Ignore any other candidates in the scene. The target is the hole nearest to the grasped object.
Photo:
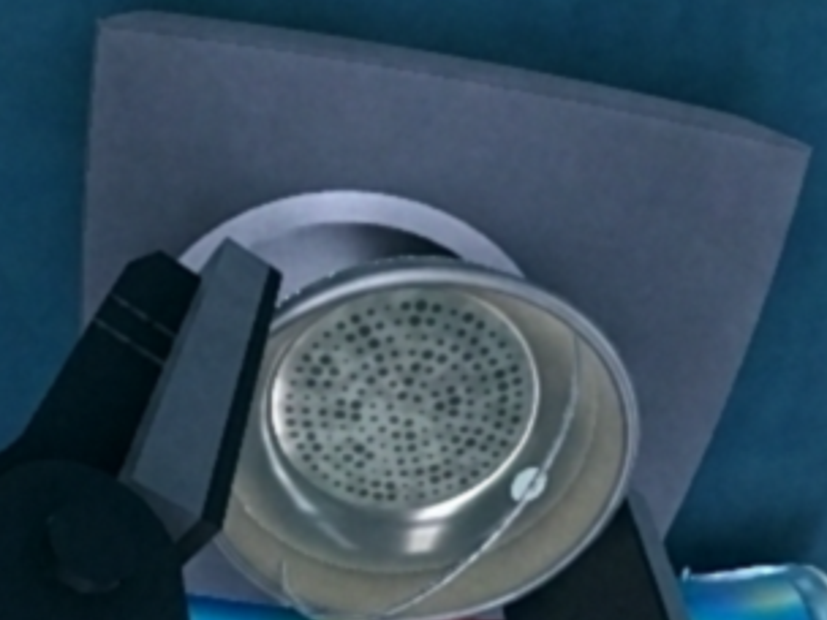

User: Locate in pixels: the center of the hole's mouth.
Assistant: (344, 396)
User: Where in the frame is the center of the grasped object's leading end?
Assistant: (405, 407)
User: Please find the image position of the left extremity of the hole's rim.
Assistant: (165, 405)
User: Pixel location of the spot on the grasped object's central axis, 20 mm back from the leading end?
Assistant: (425, 510)
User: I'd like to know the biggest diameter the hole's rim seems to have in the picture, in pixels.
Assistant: 366
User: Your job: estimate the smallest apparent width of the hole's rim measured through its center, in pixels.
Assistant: 307
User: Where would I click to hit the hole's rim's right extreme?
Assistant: (527, 380)
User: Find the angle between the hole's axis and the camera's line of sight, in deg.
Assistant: 33
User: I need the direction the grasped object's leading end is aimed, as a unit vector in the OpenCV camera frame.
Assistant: [-0.07, -0.30, 0.95]
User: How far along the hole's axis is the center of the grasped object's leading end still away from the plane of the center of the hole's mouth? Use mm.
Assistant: 18 mm
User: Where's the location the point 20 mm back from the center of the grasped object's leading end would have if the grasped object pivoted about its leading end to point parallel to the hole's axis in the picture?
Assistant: (421, 510)
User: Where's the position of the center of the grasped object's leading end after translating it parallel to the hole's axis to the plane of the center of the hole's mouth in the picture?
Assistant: (395, 339)
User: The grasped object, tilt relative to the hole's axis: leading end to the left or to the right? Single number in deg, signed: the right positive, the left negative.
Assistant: -1
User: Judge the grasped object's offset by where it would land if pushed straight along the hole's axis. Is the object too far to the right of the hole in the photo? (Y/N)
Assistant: Y
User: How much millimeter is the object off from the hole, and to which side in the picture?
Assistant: 8 mm to the right
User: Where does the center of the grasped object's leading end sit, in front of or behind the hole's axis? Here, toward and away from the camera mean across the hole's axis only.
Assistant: In front
